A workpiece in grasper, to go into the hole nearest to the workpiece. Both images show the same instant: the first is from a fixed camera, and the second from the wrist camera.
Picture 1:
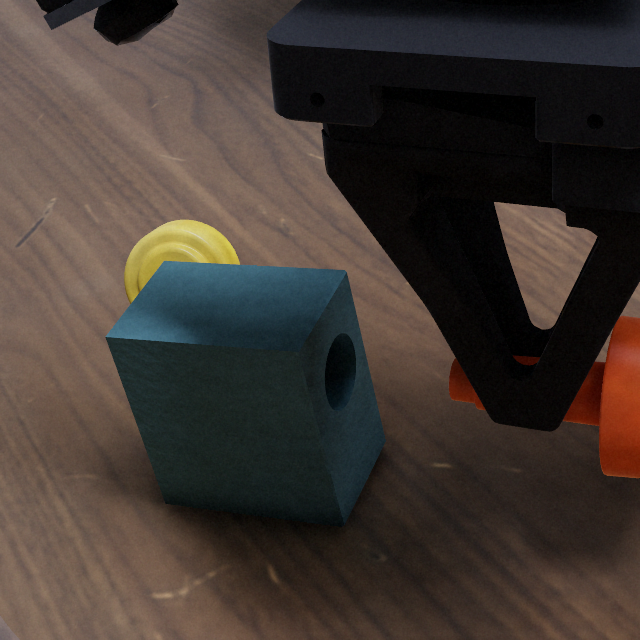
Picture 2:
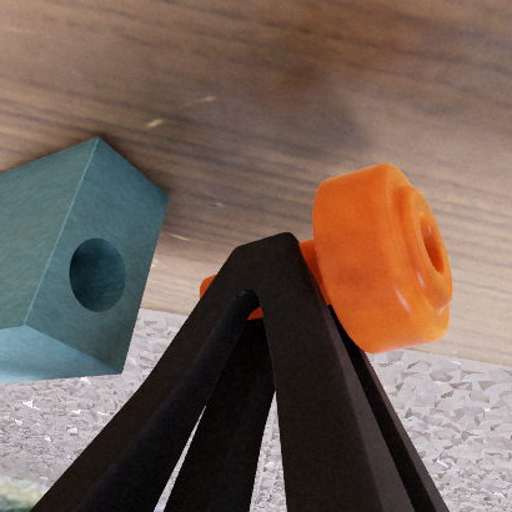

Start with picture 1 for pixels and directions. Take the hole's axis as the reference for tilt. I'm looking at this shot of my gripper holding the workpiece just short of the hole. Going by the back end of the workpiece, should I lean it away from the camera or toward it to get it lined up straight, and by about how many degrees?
Toward the camera, 4.0°

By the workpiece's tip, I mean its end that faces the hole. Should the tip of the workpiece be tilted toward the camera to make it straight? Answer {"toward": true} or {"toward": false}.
{"toward": false}

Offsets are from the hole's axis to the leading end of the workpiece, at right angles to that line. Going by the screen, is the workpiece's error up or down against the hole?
The error is up on the screen.

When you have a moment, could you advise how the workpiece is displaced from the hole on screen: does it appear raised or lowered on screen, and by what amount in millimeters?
Raised, 0.7 mm

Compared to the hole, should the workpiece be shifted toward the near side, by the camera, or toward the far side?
Toward the far side, 10.4 mm.
